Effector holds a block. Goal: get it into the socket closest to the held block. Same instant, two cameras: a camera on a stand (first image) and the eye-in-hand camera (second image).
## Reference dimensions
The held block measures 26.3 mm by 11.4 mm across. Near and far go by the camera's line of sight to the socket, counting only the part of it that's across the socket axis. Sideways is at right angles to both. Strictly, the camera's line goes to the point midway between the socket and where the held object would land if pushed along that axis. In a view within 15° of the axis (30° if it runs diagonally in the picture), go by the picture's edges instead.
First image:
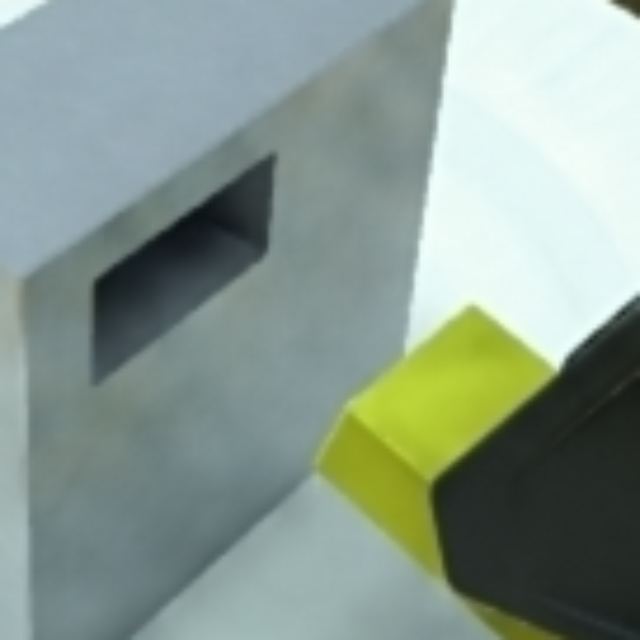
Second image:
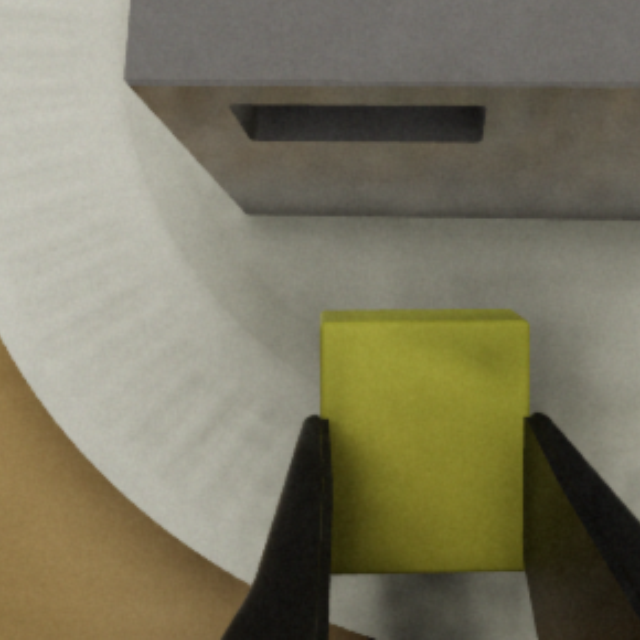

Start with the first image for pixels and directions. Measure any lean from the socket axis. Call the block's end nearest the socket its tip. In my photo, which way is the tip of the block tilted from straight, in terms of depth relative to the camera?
Toward the camera
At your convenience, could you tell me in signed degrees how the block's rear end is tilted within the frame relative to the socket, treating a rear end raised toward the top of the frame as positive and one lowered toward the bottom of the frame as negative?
-9°
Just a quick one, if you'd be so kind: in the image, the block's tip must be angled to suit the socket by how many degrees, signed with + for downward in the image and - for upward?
+9°
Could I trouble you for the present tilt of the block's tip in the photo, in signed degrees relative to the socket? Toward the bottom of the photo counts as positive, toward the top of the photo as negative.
-9°
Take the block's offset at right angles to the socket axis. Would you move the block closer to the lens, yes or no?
Yes
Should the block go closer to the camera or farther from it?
Closer
